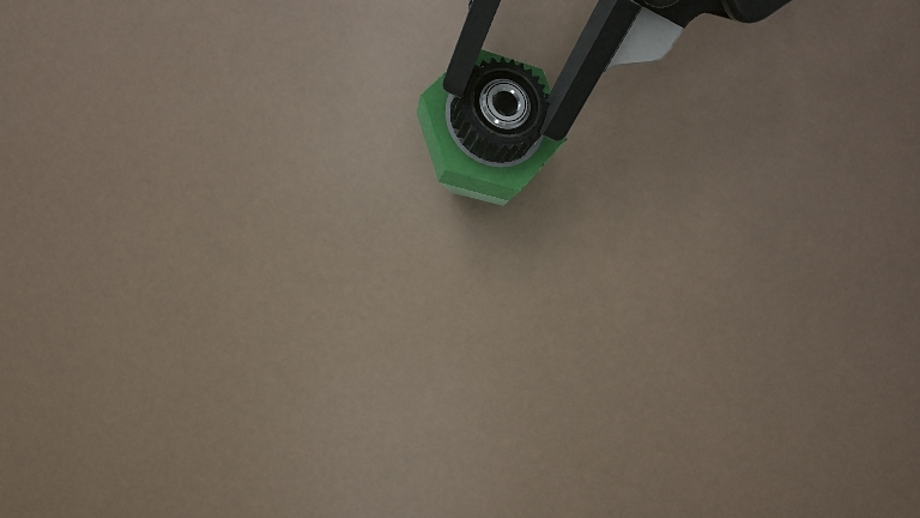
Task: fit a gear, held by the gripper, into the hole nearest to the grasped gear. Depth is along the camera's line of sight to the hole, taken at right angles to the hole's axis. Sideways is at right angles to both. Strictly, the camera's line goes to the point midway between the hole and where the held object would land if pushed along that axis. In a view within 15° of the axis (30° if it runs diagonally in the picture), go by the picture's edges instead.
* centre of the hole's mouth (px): [496, 116]
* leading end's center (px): [494, 120]
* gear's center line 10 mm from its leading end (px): [504, 105]
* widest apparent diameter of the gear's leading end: 90 px
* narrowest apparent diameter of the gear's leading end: 80 px
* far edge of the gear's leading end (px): [515, 87]
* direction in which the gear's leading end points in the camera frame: [-0.21, 0.13, 0.97]
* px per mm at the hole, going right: 3.1
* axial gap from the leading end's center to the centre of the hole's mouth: 2.2 mm
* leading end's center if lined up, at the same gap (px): [498, 113]
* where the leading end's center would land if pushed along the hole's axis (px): [492, 123]

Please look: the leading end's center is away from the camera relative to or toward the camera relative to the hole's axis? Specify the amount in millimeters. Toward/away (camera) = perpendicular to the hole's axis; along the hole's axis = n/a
2.8 mm toward

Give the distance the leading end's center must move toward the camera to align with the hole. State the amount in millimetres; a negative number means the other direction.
-2.8
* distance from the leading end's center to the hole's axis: 2.8 mm
